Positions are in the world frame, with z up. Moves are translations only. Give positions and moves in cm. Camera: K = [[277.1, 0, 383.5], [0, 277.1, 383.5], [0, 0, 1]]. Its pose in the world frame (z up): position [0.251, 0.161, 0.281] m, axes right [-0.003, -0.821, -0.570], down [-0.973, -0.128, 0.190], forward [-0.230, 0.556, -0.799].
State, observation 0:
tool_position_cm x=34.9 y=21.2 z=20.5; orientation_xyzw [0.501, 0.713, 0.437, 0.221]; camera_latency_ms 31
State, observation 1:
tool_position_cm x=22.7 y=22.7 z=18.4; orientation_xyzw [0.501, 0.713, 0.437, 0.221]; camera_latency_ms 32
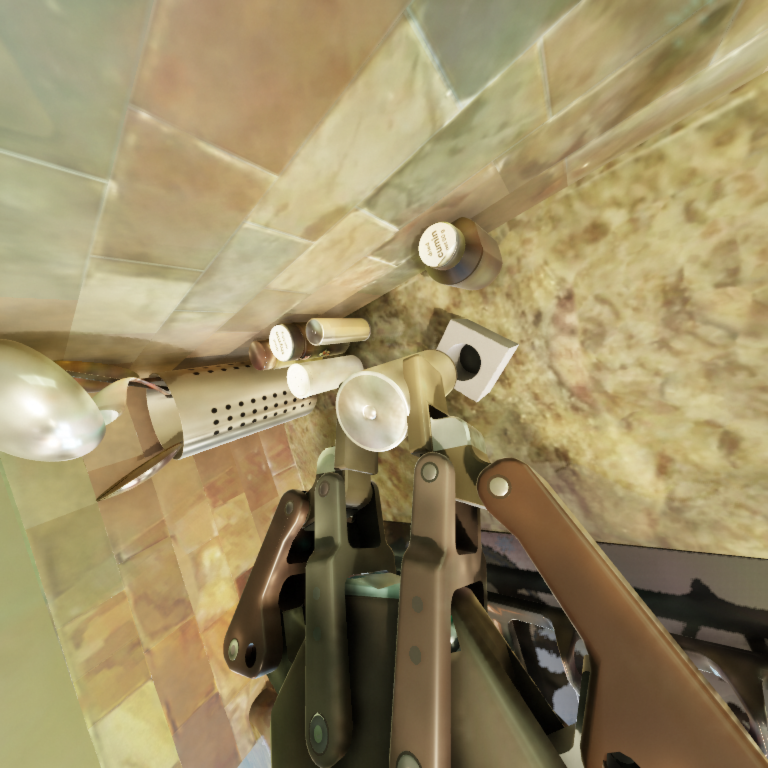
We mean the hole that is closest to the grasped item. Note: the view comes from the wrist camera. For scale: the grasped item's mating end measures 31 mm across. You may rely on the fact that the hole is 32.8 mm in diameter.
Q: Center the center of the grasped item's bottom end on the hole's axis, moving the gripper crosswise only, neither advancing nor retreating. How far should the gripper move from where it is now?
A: x=-0.4 y=1.0 z=0.0
